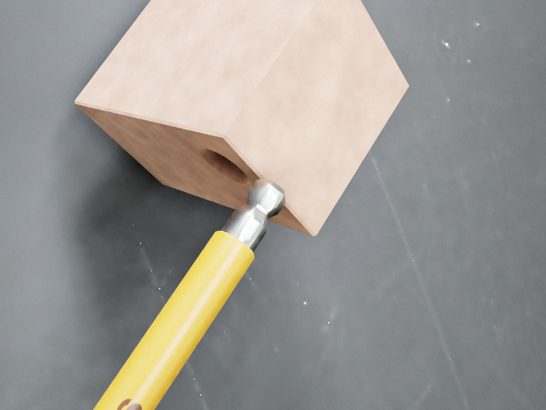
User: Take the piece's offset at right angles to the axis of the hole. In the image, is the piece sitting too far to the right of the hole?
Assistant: Yes
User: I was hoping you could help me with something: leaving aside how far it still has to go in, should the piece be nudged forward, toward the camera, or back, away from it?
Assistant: back
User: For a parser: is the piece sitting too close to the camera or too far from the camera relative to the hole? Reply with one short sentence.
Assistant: It is too close to the camera.
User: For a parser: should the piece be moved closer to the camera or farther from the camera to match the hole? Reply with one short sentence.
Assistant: It should be moved farther from the camera.
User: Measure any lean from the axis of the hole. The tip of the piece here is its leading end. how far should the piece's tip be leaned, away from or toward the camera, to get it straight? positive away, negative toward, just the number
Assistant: -2°
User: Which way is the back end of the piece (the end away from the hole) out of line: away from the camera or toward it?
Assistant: Toward it
